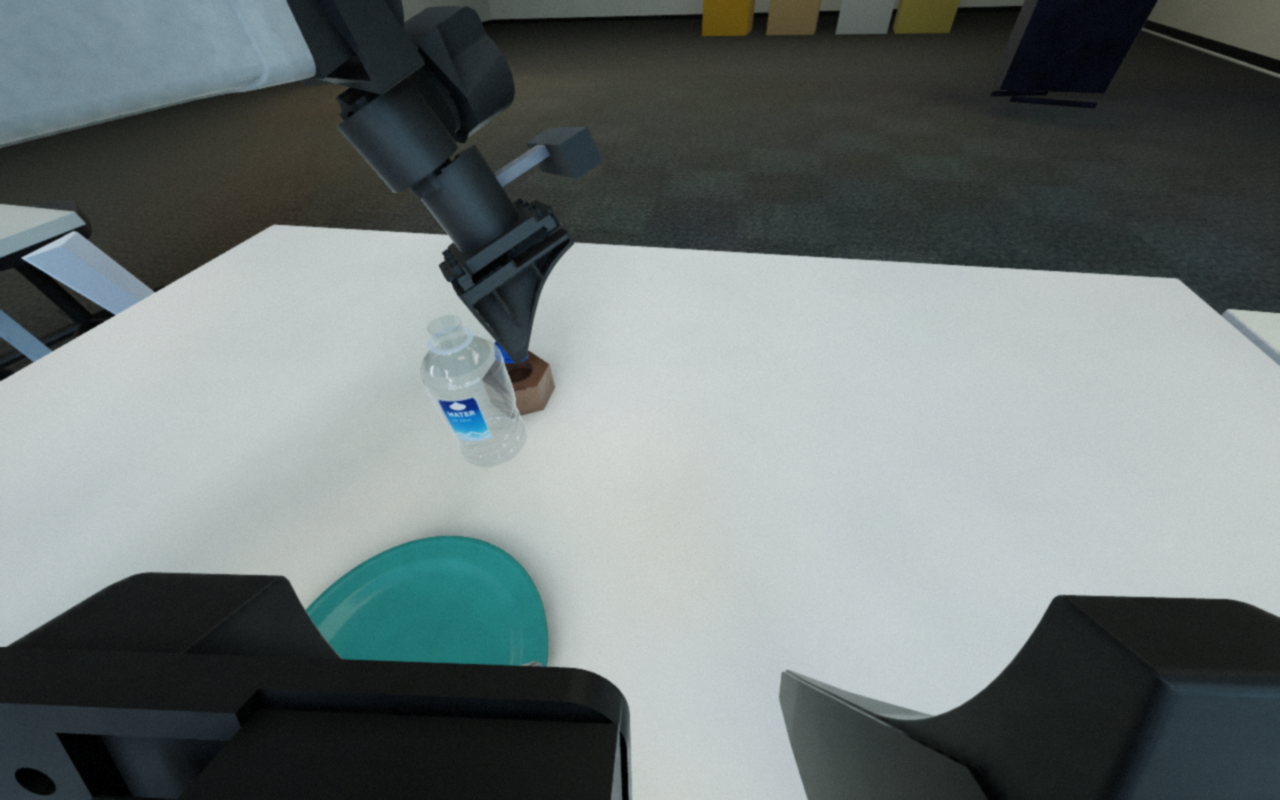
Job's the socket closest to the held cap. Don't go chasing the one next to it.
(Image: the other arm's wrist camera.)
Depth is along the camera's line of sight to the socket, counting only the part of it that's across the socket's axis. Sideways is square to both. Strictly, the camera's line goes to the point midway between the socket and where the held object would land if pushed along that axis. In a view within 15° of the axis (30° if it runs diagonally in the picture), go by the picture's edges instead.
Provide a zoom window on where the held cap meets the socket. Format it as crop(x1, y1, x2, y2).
crop(470, 310, 570, 410)
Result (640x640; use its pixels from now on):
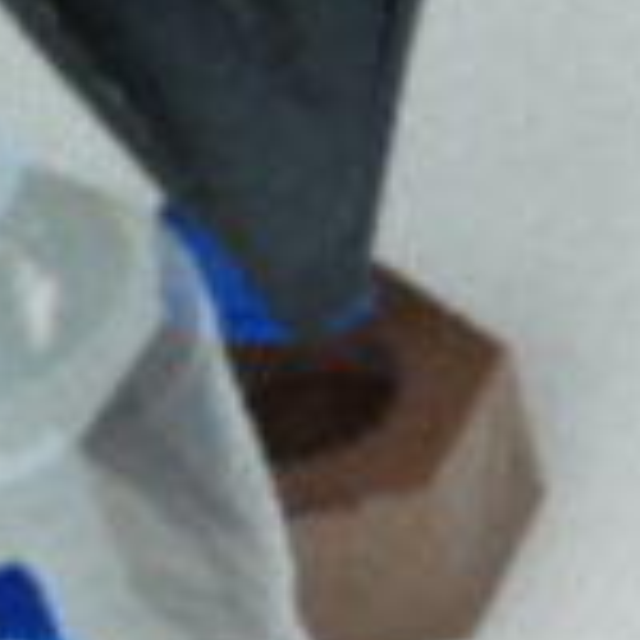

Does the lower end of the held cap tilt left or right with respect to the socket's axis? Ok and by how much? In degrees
Left, 12°

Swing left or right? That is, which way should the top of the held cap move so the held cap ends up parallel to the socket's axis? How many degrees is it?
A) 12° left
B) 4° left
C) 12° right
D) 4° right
A

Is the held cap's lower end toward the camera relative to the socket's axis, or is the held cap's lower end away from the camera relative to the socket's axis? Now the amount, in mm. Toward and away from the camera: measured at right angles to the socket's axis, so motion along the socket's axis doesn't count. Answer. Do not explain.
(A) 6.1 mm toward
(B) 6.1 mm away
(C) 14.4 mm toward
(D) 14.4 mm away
B

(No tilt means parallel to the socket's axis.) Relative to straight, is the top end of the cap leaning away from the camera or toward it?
It leans 15 degrees away from the camera.

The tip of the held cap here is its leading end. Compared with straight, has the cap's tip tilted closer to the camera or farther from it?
Closer to the camera.

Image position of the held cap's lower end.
(268, 302)

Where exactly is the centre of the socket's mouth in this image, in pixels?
(294, 393)

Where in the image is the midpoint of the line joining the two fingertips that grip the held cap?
(300, 275)

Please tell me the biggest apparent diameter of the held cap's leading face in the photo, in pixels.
212 px

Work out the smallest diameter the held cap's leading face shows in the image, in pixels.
75 px

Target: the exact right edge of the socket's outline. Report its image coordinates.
(397, 363)

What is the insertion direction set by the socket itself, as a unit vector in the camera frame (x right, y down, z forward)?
[0.05, 0.70, 0.71]

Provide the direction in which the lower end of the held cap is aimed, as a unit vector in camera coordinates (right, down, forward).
[-0.06, 0.89, 0.45]

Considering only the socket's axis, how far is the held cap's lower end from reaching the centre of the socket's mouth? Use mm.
12.7 mm

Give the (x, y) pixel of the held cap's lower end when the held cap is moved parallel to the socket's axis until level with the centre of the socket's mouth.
(289, 367)

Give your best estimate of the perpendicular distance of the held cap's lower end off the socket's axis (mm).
6.1 mm
